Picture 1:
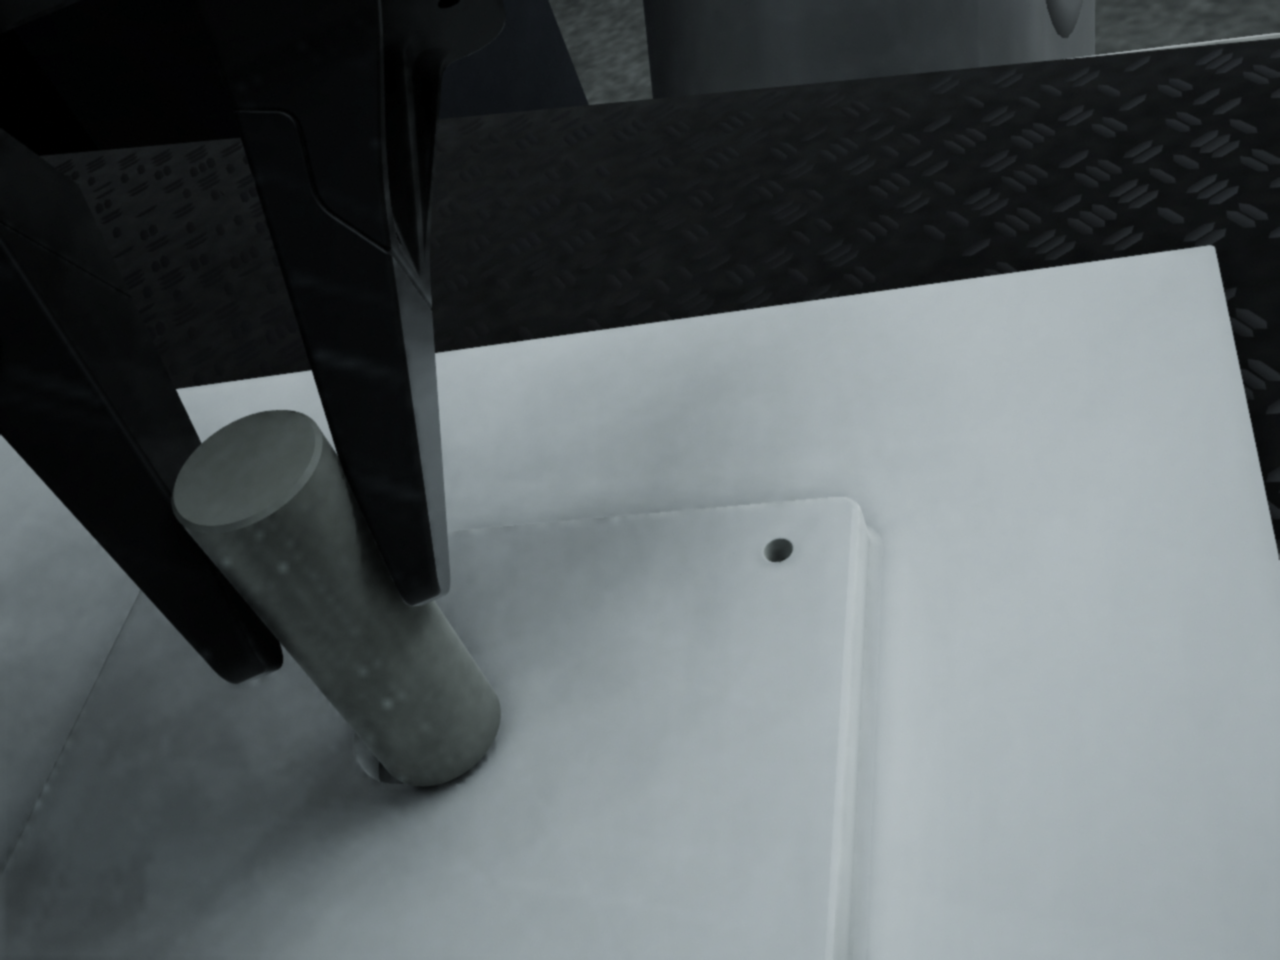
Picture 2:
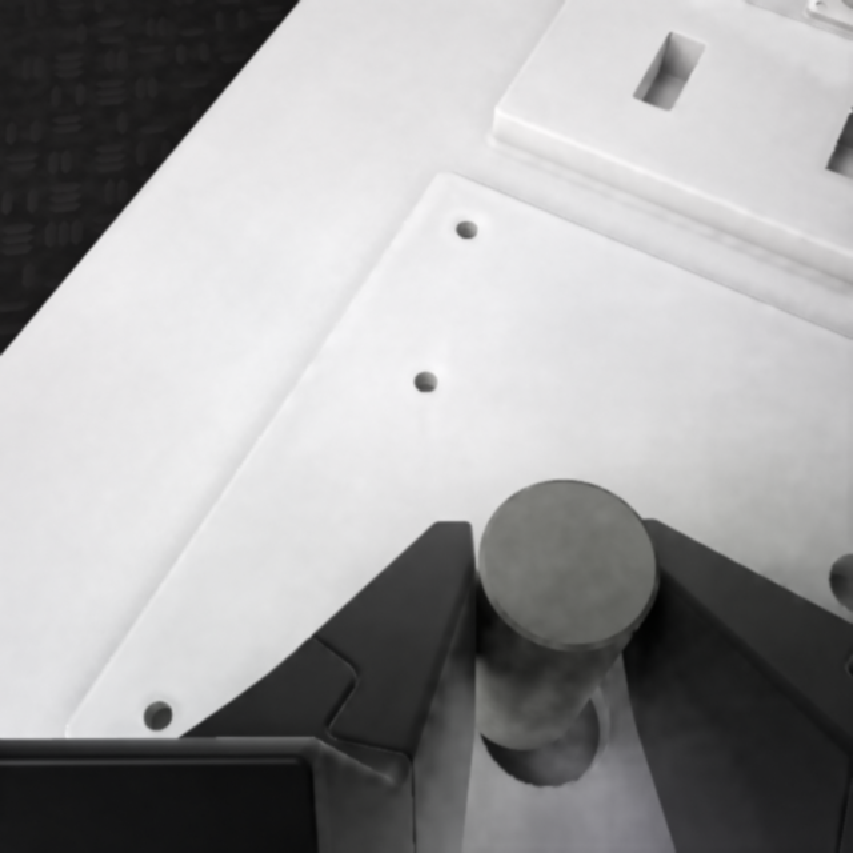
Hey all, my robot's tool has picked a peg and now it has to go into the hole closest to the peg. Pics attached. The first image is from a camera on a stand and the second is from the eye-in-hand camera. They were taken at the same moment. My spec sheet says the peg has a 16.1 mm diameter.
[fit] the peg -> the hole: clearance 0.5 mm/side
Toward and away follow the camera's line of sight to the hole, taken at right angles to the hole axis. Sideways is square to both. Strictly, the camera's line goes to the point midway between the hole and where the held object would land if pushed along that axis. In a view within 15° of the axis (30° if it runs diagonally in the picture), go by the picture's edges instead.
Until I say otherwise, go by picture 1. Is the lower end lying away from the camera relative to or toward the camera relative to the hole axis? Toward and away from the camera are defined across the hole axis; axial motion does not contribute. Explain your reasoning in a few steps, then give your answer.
Picture 1: lower end at (441, 729), hole at (416, 721)
Picture 2: lower end at (520, 687), hole at (544, 717)
Let g be the gap along the axis, d the offset away from picture 1's camera, and s the offset to the right in picture 1
s ≈ 1.8 mm
In picture 1 it looks -2.7 mm out along the axis: 0.68 g + 0.74 d - 0.01 s = -2.7
In picture 2 it looks -4.7 mm across the axis (right is positive): 0.82 d - 0.57 s = -4.7
Solving: g = 0.9 mm, d = -4.5 mm
Final answer: Toward
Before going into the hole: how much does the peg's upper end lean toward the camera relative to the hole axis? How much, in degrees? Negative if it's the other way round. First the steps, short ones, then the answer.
If it were straight, the peg would be seen about 42° from end-on
It's seen about 41° from end-on
Its upper end leans 42 - 41 = 1° toward the camera, so its lower end points away from the camera
Final answer: 1
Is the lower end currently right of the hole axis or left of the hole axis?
Right
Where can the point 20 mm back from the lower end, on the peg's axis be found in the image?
(372, 638)
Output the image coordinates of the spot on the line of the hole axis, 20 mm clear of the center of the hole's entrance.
(343, 630)
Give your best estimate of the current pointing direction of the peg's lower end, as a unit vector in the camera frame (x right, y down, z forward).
[0.28, 0.65, 0.70]
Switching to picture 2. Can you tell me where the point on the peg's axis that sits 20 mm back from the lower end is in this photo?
(535, 648)
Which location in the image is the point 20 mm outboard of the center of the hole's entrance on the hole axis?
(566, 684)
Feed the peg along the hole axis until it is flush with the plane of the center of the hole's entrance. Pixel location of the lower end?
(519, 689)
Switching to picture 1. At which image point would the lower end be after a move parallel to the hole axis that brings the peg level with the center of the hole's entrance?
(443, 733)
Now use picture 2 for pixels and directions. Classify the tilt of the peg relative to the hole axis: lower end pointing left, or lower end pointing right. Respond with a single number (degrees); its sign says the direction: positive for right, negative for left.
1
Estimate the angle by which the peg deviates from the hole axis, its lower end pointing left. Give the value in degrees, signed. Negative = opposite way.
-1
